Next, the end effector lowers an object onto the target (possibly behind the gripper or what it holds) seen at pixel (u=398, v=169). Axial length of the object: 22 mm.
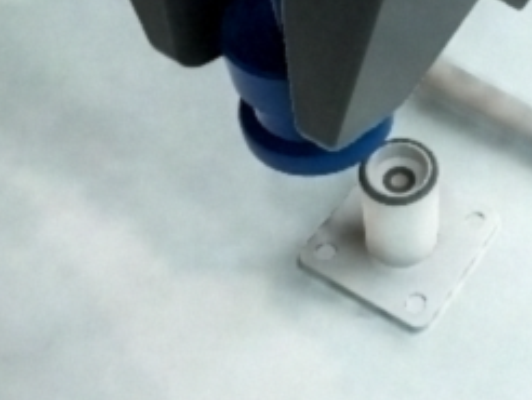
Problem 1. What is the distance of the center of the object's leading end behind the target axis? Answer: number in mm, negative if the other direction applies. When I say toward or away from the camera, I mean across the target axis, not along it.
2.1
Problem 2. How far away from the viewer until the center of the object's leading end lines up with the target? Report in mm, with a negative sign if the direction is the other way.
-2.1
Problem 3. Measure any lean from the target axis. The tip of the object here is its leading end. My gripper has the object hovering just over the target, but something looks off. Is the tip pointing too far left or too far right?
Too far right.
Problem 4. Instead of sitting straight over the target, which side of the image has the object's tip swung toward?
Right
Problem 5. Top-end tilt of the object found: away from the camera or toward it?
The top end is tilted 3° away from the camera.
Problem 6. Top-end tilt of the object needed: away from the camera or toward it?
The top end needs tilting 3° toward the camera.
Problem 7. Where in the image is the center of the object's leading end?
[320, 119]
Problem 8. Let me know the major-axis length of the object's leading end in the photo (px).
153 px
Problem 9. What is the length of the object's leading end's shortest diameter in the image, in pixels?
112 px
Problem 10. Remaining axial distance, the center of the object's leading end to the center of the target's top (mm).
8.0 mm
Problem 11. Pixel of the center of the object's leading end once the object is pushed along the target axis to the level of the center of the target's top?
[327, 161]
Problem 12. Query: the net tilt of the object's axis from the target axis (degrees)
5°
